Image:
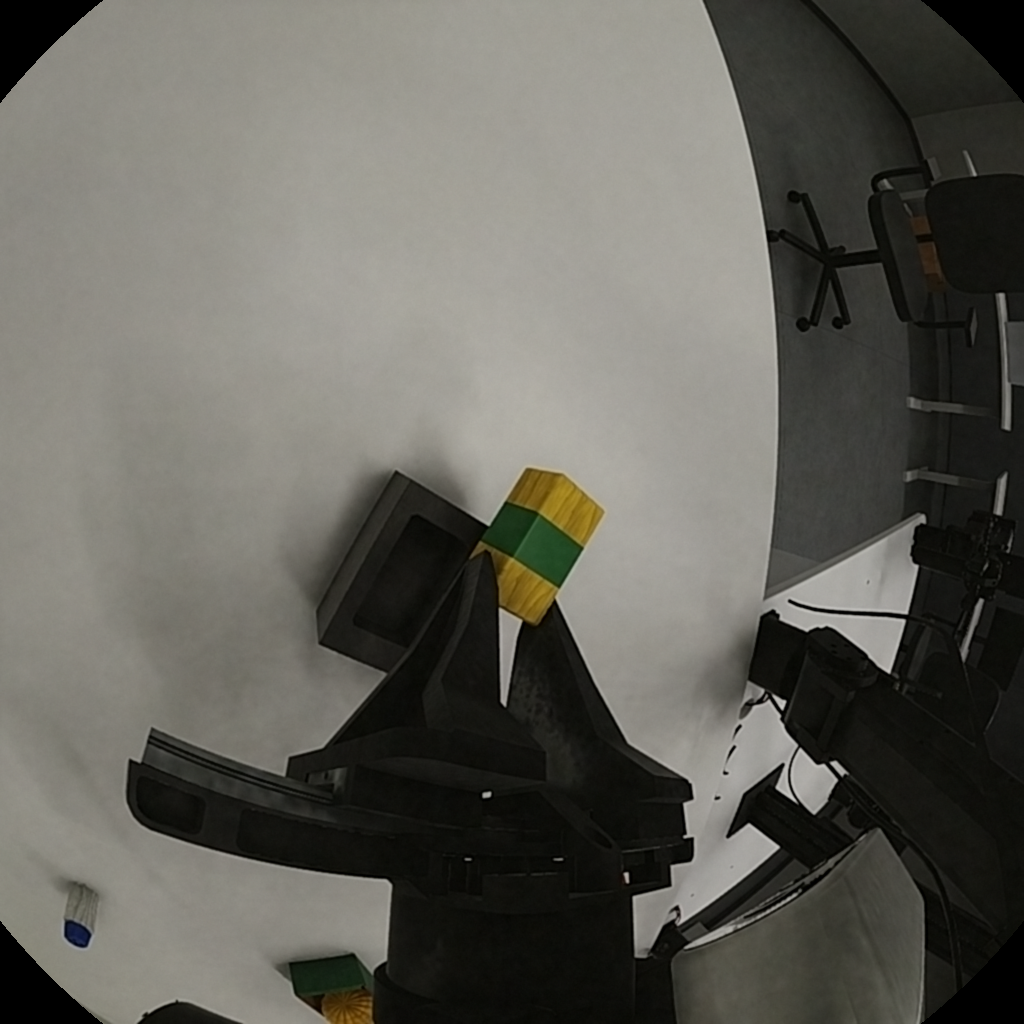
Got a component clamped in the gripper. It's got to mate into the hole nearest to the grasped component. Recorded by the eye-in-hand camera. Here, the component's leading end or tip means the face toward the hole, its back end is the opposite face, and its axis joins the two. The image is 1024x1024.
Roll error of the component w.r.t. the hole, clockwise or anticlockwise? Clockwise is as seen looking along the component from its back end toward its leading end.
clockwise
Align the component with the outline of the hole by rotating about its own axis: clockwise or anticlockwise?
anticlockwise
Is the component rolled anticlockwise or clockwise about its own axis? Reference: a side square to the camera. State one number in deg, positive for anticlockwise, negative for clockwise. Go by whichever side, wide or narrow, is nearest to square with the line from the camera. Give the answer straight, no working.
-9.2
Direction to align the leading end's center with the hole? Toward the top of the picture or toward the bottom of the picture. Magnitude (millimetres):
down, 16.5 mm
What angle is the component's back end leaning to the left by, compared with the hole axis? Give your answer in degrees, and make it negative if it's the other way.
-5.5
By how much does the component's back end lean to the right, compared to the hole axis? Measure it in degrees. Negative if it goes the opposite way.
5.5
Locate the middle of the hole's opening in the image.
(411, 584)
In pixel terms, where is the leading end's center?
(515, 537)
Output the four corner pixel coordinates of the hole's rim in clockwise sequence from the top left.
(413, 511), (472, 545), (410, 650), (349, 623)
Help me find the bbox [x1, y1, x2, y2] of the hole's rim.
[349, 511, 472, 650]
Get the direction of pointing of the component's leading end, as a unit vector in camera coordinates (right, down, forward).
[-0.50, -0.18, 0.85]
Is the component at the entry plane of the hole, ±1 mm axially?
no
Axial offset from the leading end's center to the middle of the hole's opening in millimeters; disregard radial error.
11.1 mm
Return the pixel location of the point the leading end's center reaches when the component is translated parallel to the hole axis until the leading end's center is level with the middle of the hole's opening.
(502, 530)
